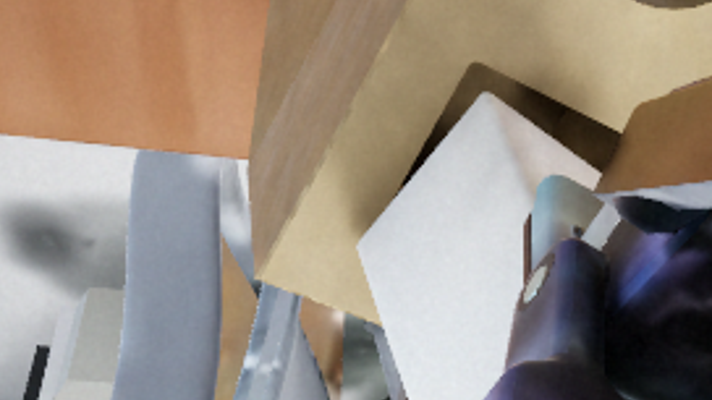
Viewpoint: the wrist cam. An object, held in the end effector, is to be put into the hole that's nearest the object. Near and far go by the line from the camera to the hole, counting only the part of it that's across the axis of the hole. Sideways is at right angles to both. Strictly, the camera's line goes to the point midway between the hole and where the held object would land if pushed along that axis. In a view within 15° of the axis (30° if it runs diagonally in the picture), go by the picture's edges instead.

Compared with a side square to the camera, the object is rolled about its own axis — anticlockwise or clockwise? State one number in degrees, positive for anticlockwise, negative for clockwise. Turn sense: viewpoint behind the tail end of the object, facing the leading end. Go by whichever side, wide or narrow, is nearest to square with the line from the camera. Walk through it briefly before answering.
Across its leading end, its midline runs from [433, 294] to [564, 145]
Square to the camera, that would run from [401, 259] to [593, 183]
So it's rolled about 31° anticlockwise
Final answer: 31

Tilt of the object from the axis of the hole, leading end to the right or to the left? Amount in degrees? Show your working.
Leading end at [497, 221]
10 mm back along its center line: [508, 250]
If it were straight, that would be at [511, 248]
The difference has a component of 3.7 px to the left
At about 6.09 px/mm, that's 3.7 / 6.09 = 0.6 mm
Its tail end leans asin(0.6 / 10) = 3° that way, so its leading end points to the right
Final answer: Right, 3°

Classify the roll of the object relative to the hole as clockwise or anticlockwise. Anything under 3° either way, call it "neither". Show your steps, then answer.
Across its leading end, its midline runs from [433, 294] to [564, 145]
Matched to the hole, that would run from [446, 301] to [551, 137]
So it's rolled about 9° clockwise
Final answer: Clockwise

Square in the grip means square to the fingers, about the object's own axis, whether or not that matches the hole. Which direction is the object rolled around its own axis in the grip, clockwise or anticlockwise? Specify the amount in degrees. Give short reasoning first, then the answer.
Across its leading end, its midline runs from [433, 294] to [564, 145]
Square in the fingers, that would run from [444, 300] to [553, 138]
So it's rolled about 8° clockwise
Final answer: Clockwise, 8°

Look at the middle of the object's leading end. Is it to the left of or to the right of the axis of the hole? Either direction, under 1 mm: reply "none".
Left
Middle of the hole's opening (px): [510, 194]
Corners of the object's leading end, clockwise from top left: [484, 86], [638, 199], [508, 341], [351, 244]
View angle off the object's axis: 30°
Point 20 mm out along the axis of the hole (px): [542, 247]
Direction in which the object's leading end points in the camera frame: [-0.18, -0.42, 0.89]
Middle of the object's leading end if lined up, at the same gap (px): [515, 202]
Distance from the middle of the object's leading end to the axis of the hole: 4.6 mm
